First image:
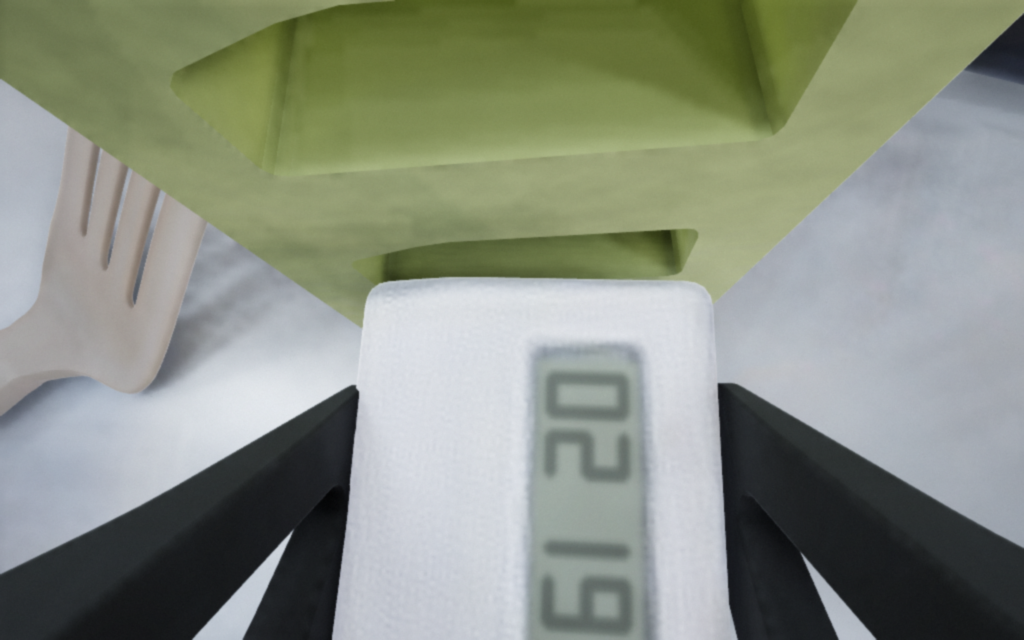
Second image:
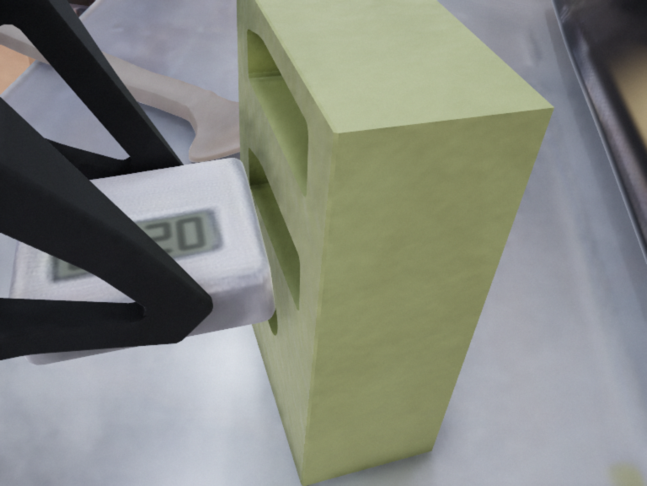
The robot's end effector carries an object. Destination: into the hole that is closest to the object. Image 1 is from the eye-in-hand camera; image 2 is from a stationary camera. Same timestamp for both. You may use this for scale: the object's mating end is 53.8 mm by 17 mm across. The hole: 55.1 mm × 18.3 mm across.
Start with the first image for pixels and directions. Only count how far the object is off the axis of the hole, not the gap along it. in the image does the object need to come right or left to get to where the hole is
left

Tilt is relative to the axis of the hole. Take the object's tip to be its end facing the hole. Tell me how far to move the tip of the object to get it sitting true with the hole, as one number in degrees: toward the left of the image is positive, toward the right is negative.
4°

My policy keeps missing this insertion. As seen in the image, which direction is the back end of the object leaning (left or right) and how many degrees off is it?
Left, 4 degrees

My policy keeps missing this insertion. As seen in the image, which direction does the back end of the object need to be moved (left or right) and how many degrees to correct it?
Right, 4 degrees

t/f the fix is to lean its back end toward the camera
true
